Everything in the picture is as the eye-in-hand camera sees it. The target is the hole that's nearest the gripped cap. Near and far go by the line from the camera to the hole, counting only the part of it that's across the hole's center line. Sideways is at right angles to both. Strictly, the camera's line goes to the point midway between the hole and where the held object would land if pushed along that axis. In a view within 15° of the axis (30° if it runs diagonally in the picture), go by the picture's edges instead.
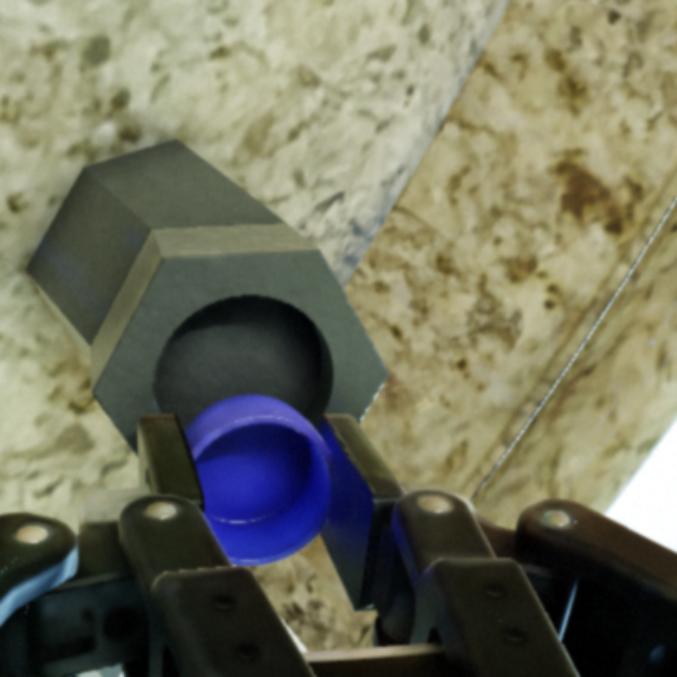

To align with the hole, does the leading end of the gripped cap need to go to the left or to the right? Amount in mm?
Right, 6.0 mm
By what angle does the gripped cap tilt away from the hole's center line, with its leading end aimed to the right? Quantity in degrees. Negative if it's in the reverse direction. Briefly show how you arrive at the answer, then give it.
Leading end at x=243, y=460
10 mm back along its center line: x=253, y=480
If it were straight, that would be at x=252, y=483
The difference has a component of 1.7 px to the right
At about 5.41 px/mm, that's 1.7 / 5.41 = 0.3 mm
Its rear end leans asin(0.3 / 10) = 2° that way, so its leading end points to the left
Answer: -2
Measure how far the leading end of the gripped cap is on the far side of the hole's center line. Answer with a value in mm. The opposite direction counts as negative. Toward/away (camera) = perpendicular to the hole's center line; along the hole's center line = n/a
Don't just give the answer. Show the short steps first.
Leading end at x=243, y=460, hole at x=244, y=384
Gap along the axis ≈ 4.3 mm
Pushed straight in, it lands at x=240, y=451
Its miss has a component of 60.4 px further from the camera
Scale that way ≈ 4.66 px/mm
Offset = 60.4 / 4.66 = 13.0 mm
Answer: 13.0
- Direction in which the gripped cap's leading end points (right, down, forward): [-0.05, -0.31, 0.95]
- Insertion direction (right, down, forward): [-0.04, -0.36, 0.93]
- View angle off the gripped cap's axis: 24 deg
